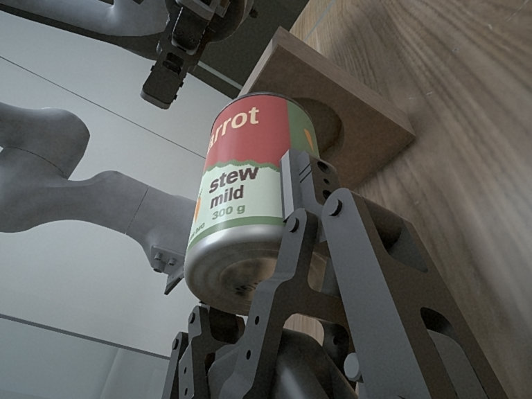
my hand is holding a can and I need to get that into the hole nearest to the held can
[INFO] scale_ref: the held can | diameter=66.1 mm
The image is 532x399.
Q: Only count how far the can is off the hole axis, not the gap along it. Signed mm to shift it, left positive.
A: -23.7 mm
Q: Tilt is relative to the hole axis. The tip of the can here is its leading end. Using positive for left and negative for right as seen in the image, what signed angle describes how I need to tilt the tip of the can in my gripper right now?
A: -4°
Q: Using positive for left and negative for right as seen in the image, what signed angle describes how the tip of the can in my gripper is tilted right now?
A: 4°
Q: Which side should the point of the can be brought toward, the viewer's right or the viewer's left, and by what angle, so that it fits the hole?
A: The viewer's right, 4°
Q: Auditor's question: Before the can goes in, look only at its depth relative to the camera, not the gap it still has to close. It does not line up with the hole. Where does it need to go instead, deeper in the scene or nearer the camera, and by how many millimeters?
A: Deeper in the scene, 19.9 mm
